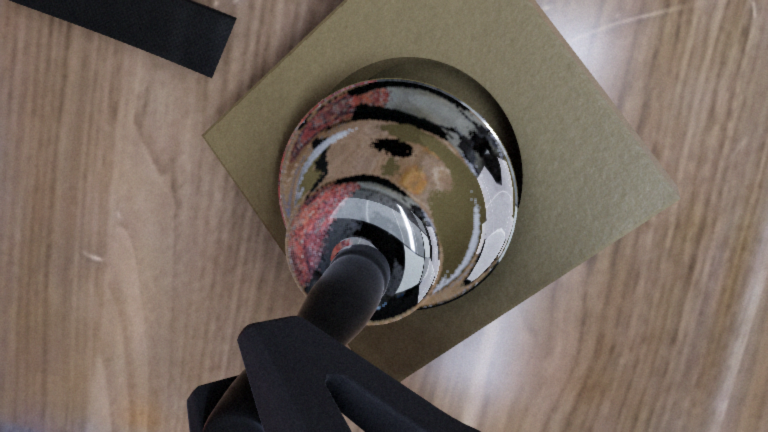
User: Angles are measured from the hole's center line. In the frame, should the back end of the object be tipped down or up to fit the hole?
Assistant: up
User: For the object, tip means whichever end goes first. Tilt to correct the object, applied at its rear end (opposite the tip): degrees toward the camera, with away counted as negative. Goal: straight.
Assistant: -4°
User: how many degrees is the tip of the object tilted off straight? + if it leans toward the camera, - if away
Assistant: -4°
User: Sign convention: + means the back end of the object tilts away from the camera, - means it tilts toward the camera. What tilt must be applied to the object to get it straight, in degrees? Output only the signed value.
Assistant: +4
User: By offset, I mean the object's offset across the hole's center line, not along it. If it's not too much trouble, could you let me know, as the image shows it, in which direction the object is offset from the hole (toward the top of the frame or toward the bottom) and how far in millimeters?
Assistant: Toward the bottom of the frame, 5.8 mm
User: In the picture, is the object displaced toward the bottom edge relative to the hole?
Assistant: Yes
